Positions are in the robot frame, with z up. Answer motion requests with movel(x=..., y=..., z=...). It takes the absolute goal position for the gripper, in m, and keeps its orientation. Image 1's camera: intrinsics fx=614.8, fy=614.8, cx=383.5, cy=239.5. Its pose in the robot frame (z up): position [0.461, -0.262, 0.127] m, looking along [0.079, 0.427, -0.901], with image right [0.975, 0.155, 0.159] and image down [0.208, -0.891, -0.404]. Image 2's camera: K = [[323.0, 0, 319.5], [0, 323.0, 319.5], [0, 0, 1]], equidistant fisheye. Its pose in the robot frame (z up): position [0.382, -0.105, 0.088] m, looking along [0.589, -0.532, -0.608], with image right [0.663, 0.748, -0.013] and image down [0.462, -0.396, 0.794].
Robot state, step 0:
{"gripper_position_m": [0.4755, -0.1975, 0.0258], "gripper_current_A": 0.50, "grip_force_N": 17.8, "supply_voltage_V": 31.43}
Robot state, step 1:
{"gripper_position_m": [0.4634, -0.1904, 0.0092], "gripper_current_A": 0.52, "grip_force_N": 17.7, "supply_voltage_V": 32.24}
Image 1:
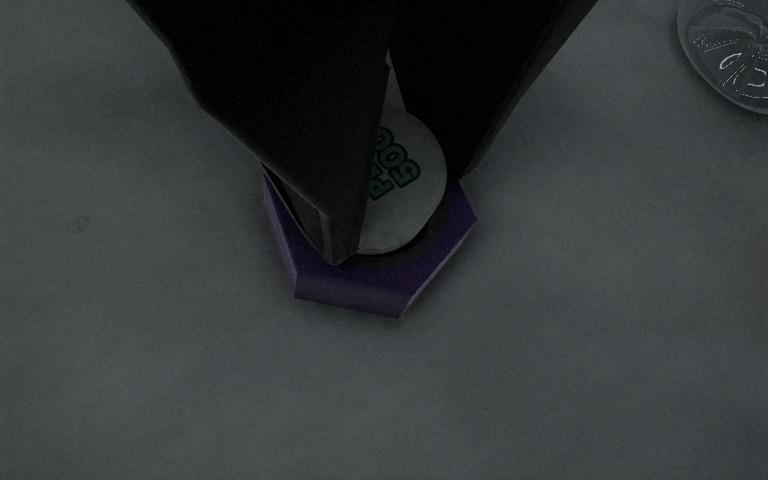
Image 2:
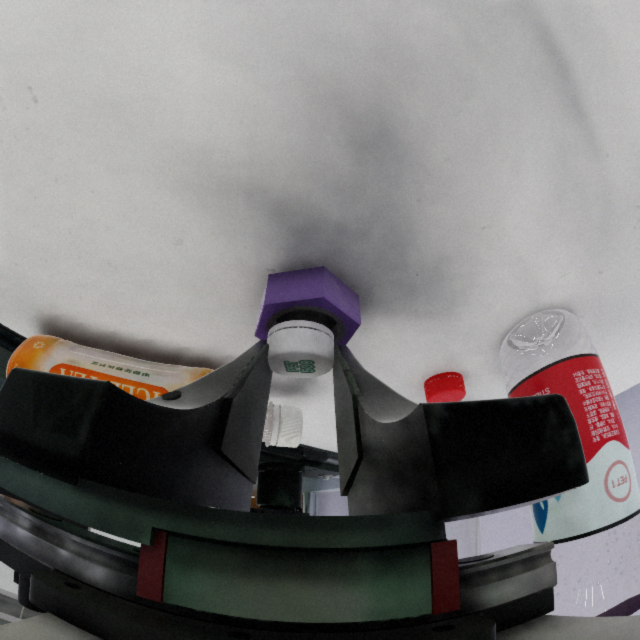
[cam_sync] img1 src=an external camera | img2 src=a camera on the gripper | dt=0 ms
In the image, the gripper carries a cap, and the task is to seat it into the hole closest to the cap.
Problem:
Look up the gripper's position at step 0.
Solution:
[0.4755, -0.1975, 0.0258]
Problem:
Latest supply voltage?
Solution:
32.24 V
